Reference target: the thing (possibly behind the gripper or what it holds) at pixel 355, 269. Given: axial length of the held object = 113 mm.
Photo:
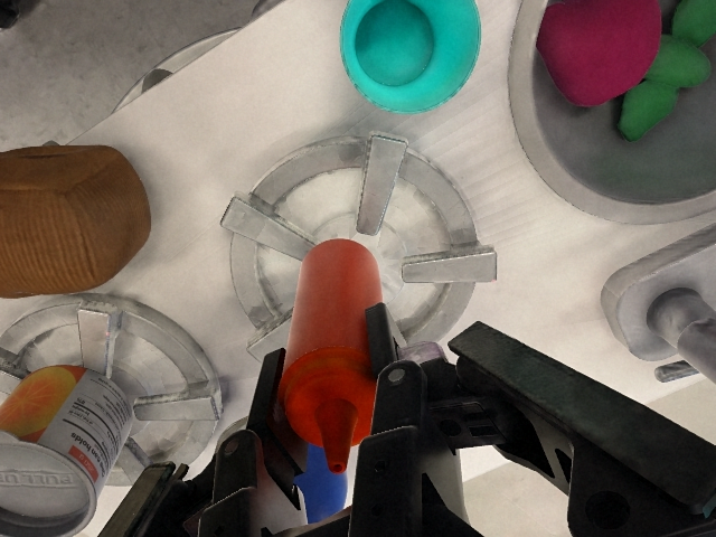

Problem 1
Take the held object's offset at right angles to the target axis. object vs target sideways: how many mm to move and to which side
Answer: 7 mm, right

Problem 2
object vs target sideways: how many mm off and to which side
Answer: 7 mm, left

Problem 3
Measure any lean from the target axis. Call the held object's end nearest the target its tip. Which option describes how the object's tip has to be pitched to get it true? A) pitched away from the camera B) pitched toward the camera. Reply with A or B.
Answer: A

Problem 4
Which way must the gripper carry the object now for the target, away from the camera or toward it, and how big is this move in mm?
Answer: Away from the camera, 12 mm.

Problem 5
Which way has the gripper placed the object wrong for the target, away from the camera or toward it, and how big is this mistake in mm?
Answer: Toward the camera, 12 mm.

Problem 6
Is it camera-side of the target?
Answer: Yes.
